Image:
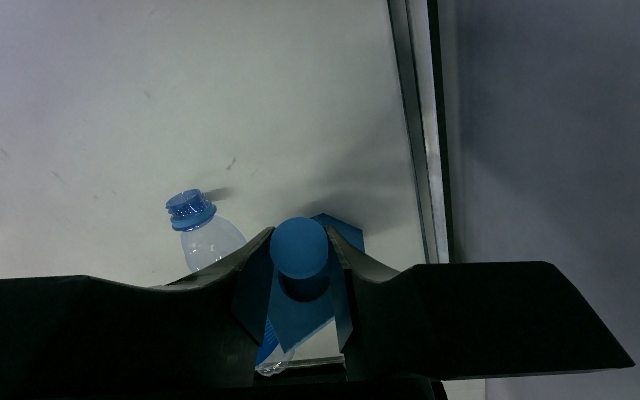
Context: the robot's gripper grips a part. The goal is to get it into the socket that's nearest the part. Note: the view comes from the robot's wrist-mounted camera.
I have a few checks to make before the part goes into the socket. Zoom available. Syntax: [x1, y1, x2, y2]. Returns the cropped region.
[230, 190, 370, 330]
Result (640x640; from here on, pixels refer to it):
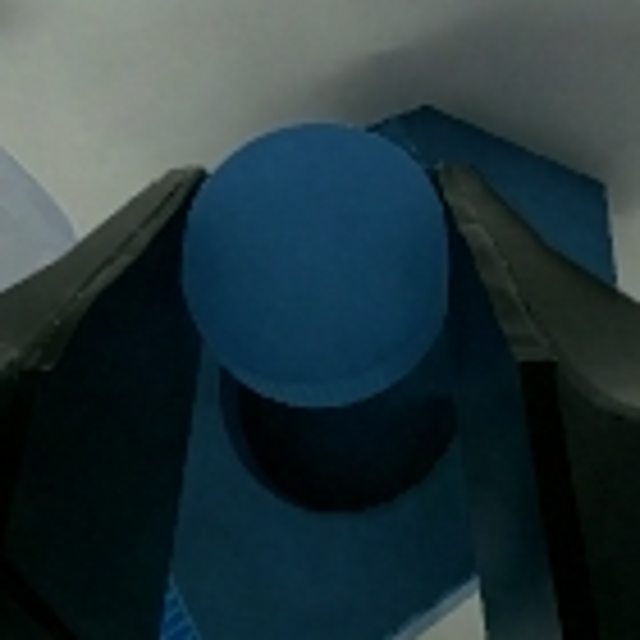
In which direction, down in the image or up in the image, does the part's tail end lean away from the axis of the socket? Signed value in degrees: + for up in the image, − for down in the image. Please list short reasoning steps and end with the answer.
Leading end at (323, 274)
10 mm back along its center line: (315, 249)
If it were straight, that would be at (299, 254)
The difference has a component of 5.0 px up in the image
At about 8.36 px/mm, that's 5.0 / 8.36 = 0.6 mm
Its tail end leans asin(0.6 / 10) = 3° that way, so its leading end points down in the image
=> 3
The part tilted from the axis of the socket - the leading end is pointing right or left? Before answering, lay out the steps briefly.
Leading end at (323, 274)
10 mm back along its center line: (315, 249)
If it were straight, that would be at (299, 254)
The difference has a component of 15.0 px right
At about 8.15 px/mm, that's 15.0 / 8.15 = 1.8 mm
Its tail end leans asin(1.8 / 10) = 10° that way, so its leading end points left
=> left
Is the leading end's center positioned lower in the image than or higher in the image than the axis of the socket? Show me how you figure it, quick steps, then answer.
Leading end at (323, 274), socket at (341, 373)
Gap along the axis ≈ 22.1 mm
Pushed straight in, it lands at (367, 311)
Its miss has a component of 61.2 px up in the image
Scale that way ≈ 7.16 px/mm
Offset = 61.2 / 7.16 = 8.5 mm
=> higher
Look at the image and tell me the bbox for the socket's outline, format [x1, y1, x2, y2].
[219, 247, 468, 513]
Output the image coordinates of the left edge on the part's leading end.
(195, 274)
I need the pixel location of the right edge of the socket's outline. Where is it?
(468, 368)
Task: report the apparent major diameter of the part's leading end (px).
261
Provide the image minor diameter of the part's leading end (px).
247
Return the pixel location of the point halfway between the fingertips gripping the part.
(317, 150)
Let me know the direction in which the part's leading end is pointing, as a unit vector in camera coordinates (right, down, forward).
[0.03, 0.49, 0.87]
